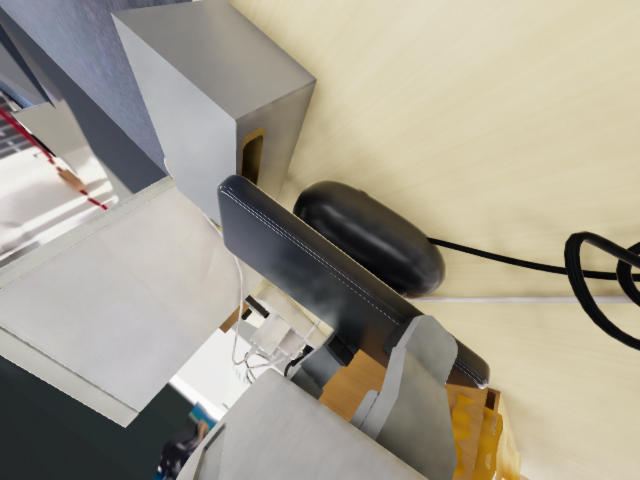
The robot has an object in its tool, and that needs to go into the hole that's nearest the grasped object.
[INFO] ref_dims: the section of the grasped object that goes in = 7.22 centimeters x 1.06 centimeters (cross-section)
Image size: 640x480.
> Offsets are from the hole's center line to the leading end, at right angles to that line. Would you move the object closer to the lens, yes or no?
No
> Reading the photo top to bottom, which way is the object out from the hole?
Toward the bottom
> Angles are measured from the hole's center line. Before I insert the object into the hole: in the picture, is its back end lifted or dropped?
Lifted
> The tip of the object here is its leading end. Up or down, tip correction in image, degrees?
Up 4°
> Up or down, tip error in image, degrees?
Down 4°
